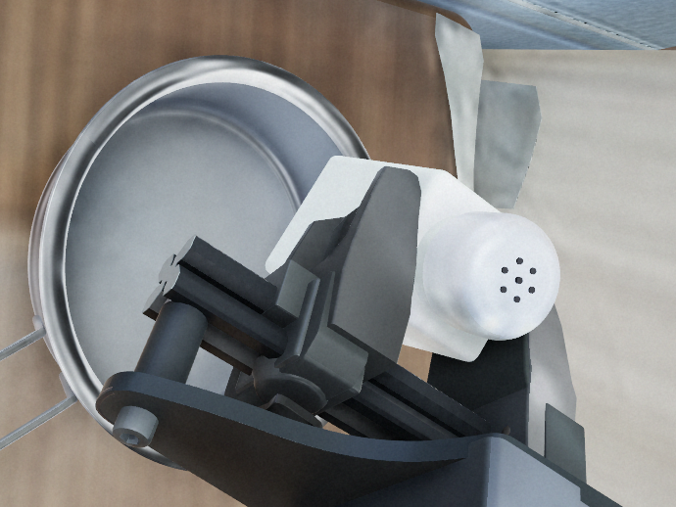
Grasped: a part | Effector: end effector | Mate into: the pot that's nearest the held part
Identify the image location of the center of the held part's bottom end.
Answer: (349, 245)
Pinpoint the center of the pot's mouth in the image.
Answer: (245, 262)
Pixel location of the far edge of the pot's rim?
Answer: (383, 264)
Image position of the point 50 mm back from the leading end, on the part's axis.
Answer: (447, 265)
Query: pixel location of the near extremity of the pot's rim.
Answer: (57, 259)
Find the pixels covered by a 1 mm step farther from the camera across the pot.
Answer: 3.4
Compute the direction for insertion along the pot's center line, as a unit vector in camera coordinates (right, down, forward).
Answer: [-0.64, 0.01, 0.77]
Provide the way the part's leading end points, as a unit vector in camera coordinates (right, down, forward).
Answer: [-0.35, -0.05, 0.93]
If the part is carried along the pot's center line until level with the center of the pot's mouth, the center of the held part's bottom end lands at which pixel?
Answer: (321, 245)
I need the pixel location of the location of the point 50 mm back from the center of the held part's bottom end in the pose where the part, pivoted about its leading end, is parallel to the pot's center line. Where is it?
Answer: (510, 247)
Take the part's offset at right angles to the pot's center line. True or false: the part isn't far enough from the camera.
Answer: False
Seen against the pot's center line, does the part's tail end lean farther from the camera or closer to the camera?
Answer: Closer
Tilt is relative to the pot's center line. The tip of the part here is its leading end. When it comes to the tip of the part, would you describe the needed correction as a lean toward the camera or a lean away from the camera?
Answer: Toward
